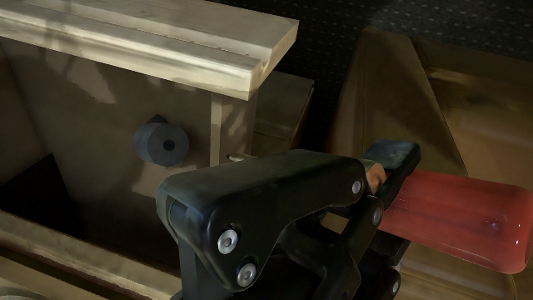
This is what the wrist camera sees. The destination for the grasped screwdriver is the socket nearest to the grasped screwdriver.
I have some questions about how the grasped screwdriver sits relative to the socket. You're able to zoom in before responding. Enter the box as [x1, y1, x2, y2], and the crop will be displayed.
[150, 110, 260, 220]
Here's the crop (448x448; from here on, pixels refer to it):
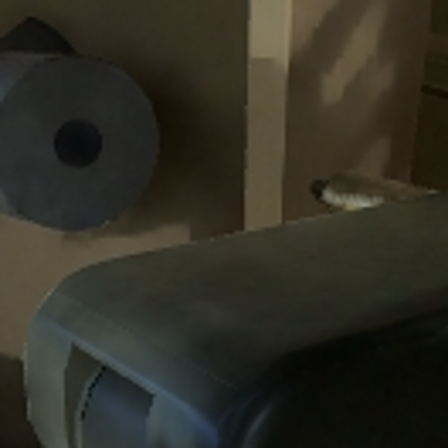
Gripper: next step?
Tilt the grasped screwdriver's back end 3° up in the image, pivoting on its leading end. Move the grasped screwdriver 5.6 mm toward the camera. Then push it straight in.
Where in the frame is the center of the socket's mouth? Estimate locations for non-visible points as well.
(78, 143)
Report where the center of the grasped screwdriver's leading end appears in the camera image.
(311, 185)
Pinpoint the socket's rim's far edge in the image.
(101, 147)
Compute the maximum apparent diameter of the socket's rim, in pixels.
50
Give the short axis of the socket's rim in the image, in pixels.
47
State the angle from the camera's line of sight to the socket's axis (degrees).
24
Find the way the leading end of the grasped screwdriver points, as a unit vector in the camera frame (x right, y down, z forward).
[-0.66, -0.13, 0.74]
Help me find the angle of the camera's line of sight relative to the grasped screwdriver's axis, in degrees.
35
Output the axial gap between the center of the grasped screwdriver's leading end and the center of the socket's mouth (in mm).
96.1
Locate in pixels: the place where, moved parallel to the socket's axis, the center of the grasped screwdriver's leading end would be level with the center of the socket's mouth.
(98, 150)
